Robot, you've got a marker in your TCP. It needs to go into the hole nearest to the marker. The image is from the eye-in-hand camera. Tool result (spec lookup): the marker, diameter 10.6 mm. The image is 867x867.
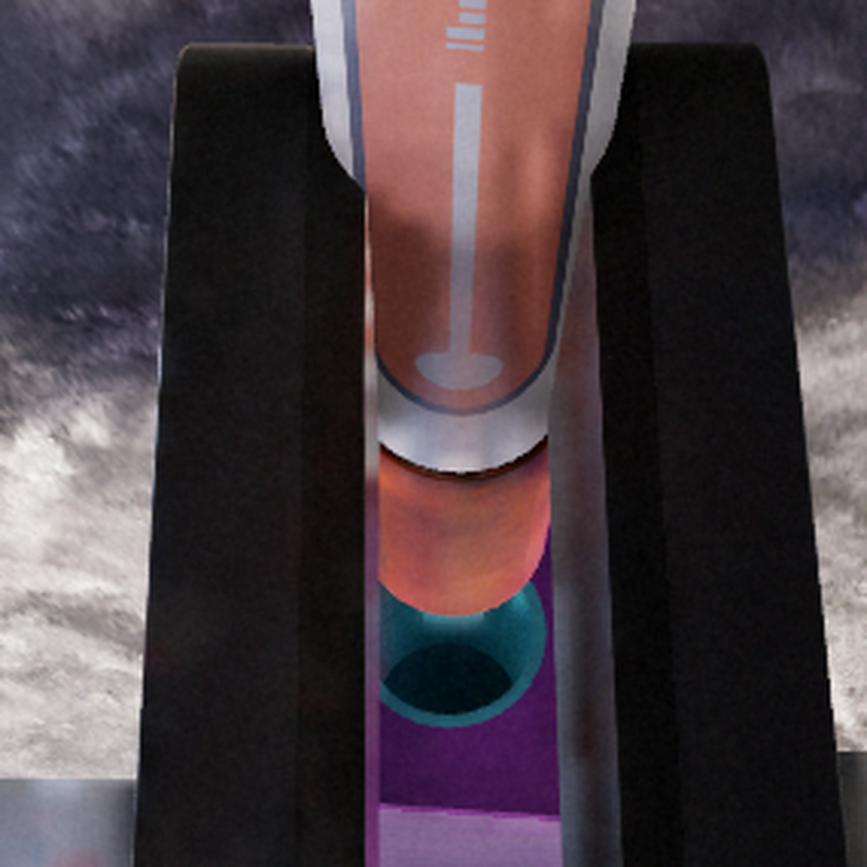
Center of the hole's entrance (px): (449,631)
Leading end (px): (454,528)
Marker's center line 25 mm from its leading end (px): (460,356)
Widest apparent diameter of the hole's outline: 169 px
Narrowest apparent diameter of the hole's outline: 163 px
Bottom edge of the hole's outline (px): (448,714)
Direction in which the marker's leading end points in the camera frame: [-0.03, 0.34, 0.94]
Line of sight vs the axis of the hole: 14 deg
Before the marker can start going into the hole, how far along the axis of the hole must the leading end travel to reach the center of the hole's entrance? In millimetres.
Can't tell exactly when looking along the axis: roughly 27 to 42 mm. A side view would help.
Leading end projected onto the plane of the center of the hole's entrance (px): (451,660)
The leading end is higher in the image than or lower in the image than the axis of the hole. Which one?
Lower
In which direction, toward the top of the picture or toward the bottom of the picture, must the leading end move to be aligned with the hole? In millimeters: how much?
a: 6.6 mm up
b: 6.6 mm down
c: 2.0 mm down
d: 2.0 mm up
d
